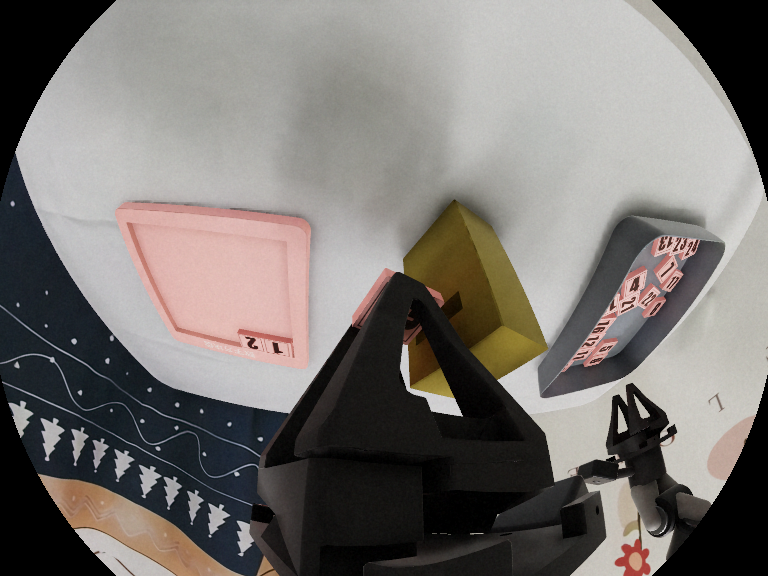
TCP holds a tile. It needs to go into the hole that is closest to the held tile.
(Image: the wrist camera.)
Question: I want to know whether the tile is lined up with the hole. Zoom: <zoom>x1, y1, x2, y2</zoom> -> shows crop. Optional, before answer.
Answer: <zoom>320, 230, 480, 390</zoom>
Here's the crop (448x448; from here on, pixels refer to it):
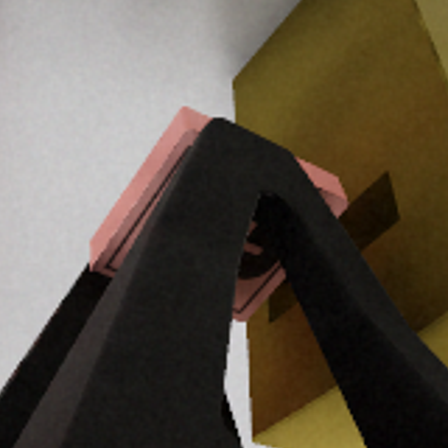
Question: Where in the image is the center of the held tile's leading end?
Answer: (290, 253)
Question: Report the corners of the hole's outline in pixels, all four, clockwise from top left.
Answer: (265, 276), (388, 169), (400, 219), (269, 325)
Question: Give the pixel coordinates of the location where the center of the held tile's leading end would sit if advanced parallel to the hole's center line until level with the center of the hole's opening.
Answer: (322, 267)
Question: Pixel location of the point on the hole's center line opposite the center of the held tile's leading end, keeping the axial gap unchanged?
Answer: (294, 237)
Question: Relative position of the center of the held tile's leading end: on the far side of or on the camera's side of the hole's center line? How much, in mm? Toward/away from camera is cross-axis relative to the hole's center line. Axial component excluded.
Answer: Camera's side, 0.8 mm
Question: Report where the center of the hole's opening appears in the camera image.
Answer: (326, 251)
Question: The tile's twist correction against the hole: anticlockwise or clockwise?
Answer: The twist correction is clockwise.
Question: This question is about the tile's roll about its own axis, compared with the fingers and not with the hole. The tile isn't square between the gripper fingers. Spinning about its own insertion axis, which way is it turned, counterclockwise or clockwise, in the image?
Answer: counterclockwise
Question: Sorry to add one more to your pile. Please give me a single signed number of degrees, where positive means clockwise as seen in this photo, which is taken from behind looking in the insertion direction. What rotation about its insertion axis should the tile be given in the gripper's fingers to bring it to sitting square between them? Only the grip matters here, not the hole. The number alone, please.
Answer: 11
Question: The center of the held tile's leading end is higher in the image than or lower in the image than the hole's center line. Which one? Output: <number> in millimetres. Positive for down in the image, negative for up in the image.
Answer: 2.7
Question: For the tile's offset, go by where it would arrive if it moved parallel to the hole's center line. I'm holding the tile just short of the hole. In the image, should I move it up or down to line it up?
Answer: up
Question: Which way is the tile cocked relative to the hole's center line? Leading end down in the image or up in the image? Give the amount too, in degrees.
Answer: Up, 1°
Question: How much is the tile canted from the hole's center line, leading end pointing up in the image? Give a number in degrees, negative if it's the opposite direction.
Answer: 1
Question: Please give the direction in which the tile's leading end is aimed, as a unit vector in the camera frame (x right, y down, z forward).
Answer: [0.85, 0.36, 0.38]
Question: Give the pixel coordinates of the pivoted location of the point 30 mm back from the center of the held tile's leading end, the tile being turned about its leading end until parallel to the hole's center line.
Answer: (133, 187)
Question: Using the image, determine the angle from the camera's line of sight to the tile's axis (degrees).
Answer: 57°
